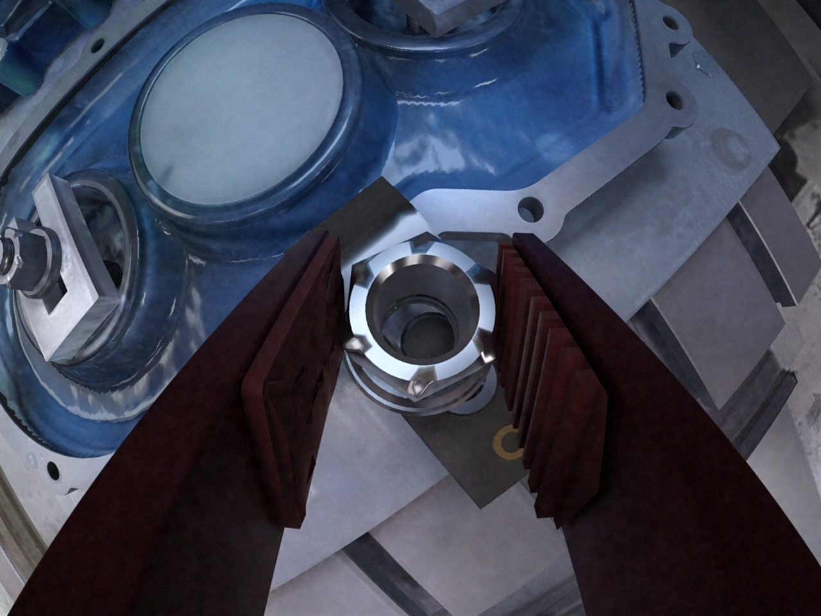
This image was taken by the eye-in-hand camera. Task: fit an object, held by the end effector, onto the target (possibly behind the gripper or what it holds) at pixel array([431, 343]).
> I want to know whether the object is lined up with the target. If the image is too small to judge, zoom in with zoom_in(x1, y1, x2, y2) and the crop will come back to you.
zoom_in(300, 280, 520, 500)
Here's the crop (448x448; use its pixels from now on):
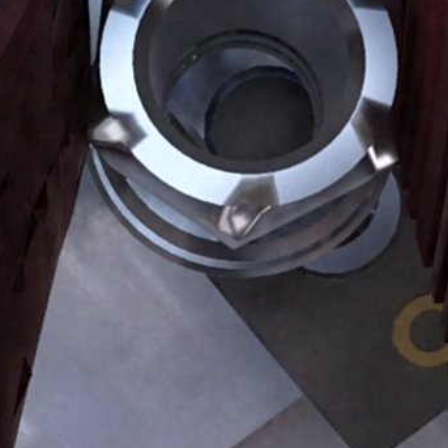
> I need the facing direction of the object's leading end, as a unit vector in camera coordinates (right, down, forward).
[-0.01, 0.26, 0.97]
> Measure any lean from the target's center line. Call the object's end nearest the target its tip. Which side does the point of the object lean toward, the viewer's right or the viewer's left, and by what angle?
The viewer's left, 2°
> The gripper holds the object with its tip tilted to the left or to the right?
The tip is tilted to the left.
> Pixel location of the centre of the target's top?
[268, 130]
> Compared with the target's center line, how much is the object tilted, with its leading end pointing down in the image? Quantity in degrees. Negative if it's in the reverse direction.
12
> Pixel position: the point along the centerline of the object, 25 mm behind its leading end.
[249, 57]
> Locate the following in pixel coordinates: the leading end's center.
[240, 120]
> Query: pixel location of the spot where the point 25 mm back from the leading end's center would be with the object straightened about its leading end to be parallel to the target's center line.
[239, 128]
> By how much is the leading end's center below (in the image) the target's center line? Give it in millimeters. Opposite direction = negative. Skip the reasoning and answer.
-1
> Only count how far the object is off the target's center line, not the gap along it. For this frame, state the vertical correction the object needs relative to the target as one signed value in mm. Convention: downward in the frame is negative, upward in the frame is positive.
-1 mm
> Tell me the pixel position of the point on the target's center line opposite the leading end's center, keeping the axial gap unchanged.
[270, 133]
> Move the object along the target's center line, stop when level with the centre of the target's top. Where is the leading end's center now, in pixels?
[240, 118]
